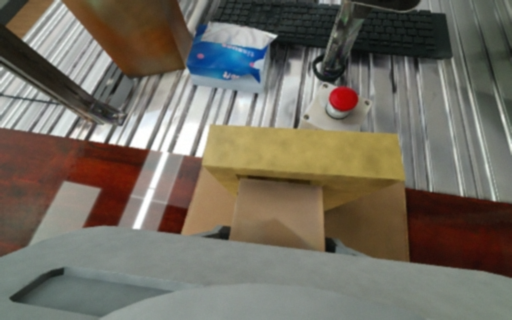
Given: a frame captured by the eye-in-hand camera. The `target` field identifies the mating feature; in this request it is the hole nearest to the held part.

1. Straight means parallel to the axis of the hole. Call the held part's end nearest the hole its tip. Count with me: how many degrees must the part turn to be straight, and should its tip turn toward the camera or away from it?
8.0 degrees, toward the camera.
